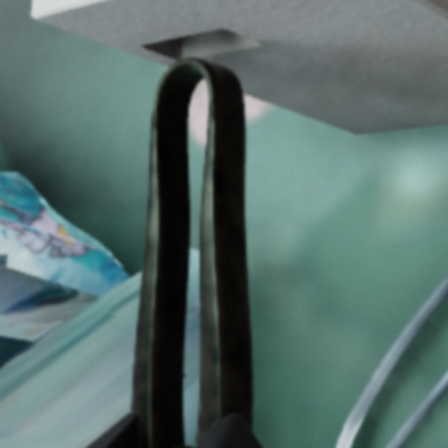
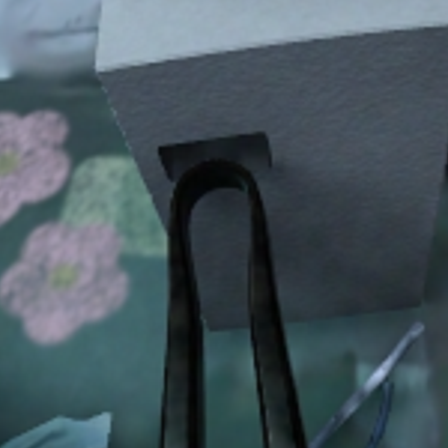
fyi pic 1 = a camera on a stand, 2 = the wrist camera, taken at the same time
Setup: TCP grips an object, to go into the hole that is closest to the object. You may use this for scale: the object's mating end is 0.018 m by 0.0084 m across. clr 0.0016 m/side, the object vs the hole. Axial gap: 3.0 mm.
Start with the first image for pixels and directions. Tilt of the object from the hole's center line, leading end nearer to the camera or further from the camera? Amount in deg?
Nearer, 2 degrees
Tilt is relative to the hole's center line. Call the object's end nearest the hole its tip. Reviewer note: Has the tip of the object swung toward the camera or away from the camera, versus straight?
The tip has swung 2° toward the camera.
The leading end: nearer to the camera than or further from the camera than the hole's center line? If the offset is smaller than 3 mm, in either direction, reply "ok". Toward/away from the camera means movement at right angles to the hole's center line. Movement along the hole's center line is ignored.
ok
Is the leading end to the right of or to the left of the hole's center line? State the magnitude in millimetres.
0 mm
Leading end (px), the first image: x=199, y=61
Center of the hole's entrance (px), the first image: x=200, y=45
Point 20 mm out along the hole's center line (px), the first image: x=194, y=149
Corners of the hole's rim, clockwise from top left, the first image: x=138, y=46, x=224, y=27, x=264, y=45, x=179, y=61
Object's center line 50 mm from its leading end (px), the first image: x=192, y=335
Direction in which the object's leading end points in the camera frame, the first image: [0.02, -0.97, 0.22]
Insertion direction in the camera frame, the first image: [0.05, -0.97, 0.25]
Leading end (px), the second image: x=215, y=170
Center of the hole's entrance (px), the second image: x=215, y=157
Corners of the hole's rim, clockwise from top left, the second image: x=155, y=146, x=267, y=131, x=273, y=168, x=169, y=182
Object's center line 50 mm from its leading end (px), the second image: x=232, y=428
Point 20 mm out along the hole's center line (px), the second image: x=220, y=245
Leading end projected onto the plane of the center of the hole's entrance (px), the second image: x=215, y=158
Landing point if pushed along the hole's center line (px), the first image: x=199, y=45
